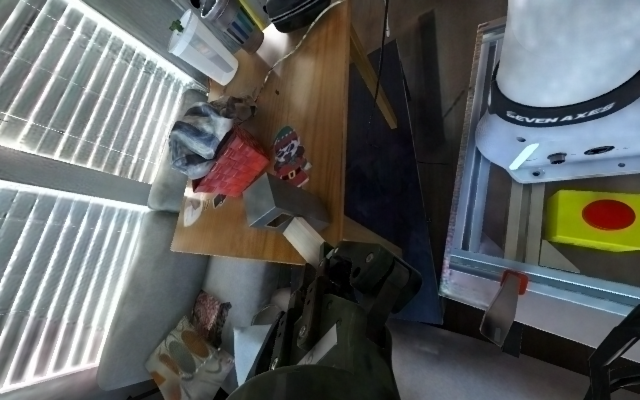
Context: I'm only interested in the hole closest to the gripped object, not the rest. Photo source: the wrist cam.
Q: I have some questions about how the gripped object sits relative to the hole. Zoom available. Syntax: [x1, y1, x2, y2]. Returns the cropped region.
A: [230, 180, 330, 280]
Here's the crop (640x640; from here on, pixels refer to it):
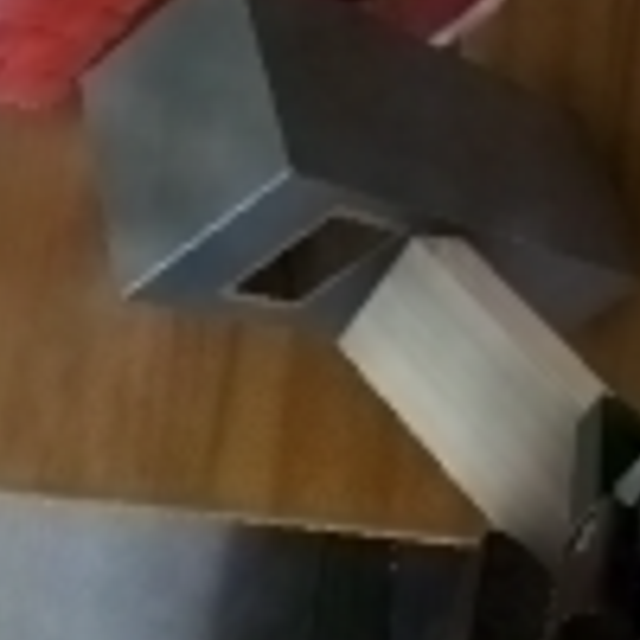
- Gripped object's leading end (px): [399, 289]
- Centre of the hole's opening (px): [314, 260]
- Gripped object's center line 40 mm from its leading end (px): [550, 452]
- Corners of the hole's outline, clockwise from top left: [229, 289], [334, 214], [398, 232], [296, 303]
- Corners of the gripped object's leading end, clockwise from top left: [414, 233], [461, 236], [385, 340], [334, 343]
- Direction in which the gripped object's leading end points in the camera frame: [-0.67, -0.60, 0.43]
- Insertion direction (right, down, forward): [-0.33, -0.81, 0.48]
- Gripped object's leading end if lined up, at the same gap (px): [323, 292]
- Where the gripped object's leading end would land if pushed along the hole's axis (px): [390, 258]
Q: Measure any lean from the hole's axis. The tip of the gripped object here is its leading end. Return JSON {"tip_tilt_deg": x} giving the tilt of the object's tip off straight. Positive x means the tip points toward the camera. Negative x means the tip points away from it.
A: {"tip_tilt_deg": -5}
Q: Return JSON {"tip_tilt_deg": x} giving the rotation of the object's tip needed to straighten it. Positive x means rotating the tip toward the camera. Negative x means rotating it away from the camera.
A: {"tip_tilt_deg": 5}
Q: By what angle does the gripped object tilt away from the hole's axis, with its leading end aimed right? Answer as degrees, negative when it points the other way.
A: -23
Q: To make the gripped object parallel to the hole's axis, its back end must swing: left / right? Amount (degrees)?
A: Left, 23 deg
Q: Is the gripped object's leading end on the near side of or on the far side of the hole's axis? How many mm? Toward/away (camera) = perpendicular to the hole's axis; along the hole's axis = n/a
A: Unclear from this view: probably between 2 mm to the far side and 13 mm to the far side. I'd look again from closer, or from another side.
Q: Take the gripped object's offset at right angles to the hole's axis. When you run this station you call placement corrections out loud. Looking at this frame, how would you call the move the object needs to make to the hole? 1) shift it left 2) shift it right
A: 1
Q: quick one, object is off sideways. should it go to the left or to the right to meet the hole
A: to the left
